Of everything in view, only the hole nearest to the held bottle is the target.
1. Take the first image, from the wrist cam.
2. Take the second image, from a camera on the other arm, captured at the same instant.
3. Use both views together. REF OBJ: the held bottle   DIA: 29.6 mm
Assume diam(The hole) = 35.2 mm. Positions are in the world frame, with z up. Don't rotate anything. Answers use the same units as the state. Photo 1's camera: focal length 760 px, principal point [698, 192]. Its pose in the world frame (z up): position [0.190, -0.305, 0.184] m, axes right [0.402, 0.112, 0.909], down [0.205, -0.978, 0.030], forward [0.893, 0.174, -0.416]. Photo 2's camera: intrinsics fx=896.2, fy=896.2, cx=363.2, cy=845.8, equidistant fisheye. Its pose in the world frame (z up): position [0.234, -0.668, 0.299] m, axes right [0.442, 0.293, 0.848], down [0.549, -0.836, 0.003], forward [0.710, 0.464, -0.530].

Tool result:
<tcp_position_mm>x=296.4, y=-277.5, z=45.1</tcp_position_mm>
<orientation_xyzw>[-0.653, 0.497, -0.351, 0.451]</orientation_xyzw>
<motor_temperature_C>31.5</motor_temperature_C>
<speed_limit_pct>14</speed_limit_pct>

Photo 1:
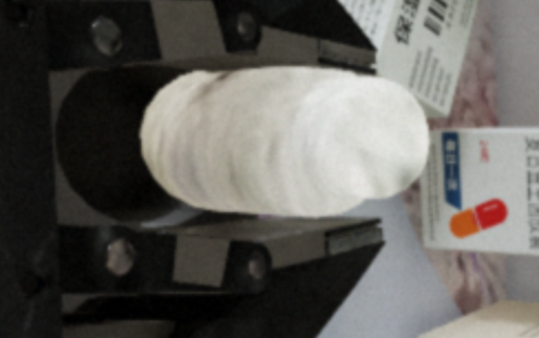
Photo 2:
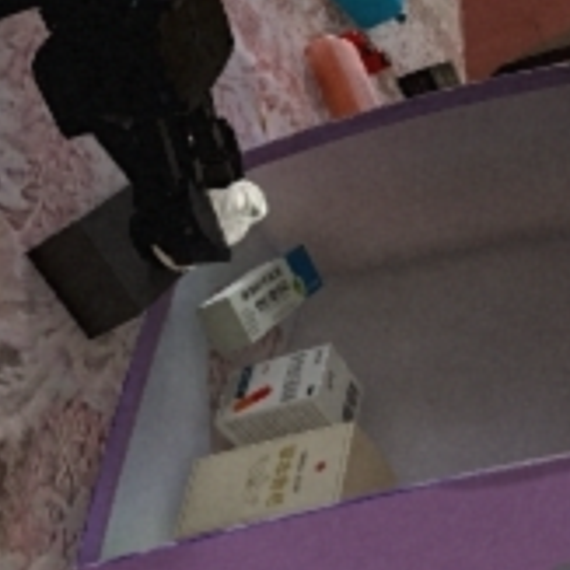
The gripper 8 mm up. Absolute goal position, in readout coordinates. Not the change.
x=296.4, y=-277.5, z=53.1
